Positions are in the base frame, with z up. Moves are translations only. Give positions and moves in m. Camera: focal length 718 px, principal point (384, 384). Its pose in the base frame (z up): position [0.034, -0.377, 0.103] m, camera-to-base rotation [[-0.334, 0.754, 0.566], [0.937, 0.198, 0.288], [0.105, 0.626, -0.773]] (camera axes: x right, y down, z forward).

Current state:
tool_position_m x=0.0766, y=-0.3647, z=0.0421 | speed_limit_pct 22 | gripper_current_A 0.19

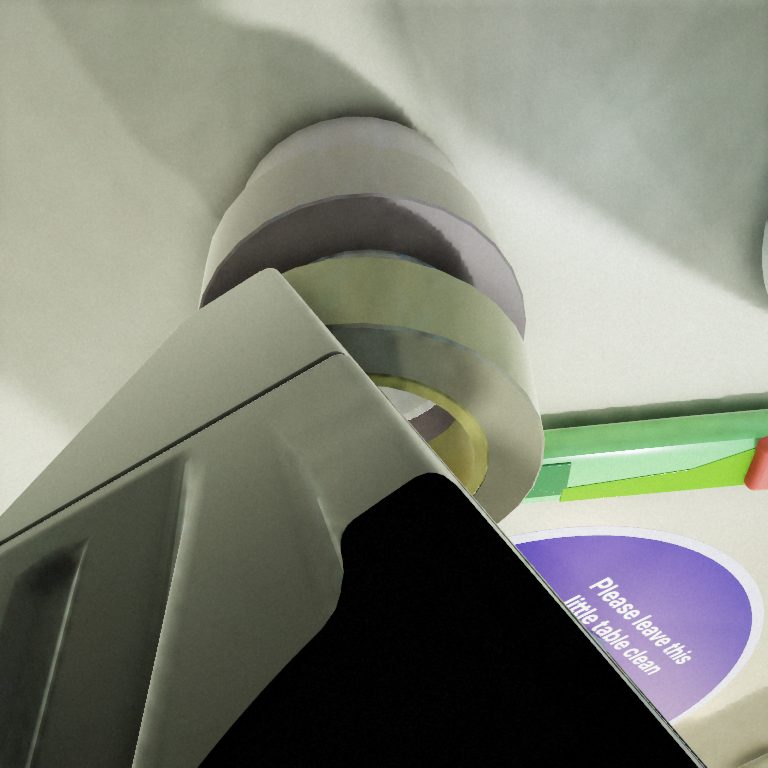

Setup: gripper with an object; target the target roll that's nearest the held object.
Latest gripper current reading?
0.19 A
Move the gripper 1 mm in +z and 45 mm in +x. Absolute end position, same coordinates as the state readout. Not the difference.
x=0.1216, y=-0.3647, z=0.0431
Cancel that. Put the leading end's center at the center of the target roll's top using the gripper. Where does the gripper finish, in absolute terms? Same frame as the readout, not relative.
x=0.0758, y=-0.3650, z=0.0352
